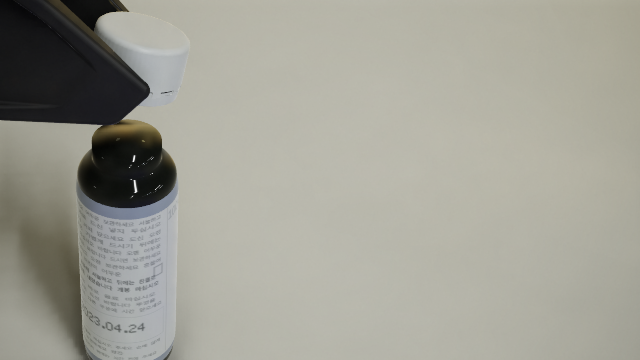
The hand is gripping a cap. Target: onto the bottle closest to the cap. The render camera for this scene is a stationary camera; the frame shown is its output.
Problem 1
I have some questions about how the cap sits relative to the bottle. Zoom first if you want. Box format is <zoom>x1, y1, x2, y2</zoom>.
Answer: <zoom>10, 30, 240, 260</zoom>
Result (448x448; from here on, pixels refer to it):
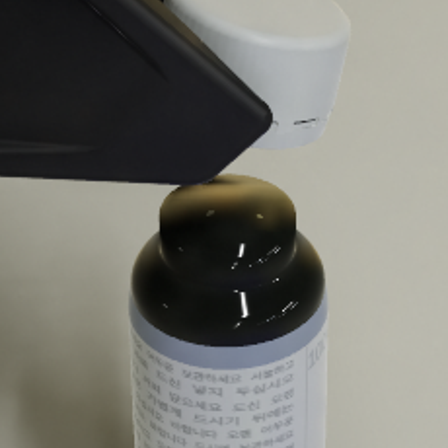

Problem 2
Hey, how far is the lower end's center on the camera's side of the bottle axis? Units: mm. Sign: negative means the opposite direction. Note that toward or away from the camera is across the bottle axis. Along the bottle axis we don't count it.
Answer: -3

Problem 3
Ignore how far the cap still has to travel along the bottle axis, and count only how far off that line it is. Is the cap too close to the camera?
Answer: No.

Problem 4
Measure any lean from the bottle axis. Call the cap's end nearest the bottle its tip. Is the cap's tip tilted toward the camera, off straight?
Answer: Yes.

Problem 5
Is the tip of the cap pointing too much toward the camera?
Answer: Yes

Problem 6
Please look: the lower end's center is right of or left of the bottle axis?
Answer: right

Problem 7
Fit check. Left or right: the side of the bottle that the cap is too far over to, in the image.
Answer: Right

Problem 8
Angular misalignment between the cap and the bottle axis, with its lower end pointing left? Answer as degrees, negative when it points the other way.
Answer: 13.3

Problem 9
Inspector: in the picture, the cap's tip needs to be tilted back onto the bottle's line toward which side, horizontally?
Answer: Right
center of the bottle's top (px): (227, 214)
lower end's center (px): (236, 107)
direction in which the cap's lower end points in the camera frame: [-0.29, 0.85, 0.43]

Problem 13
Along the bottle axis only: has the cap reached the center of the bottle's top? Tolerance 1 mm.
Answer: no
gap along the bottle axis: 13 mm
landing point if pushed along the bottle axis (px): (237, 198)
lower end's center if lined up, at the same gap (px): (226, 122)
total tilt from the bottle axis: 16.9°
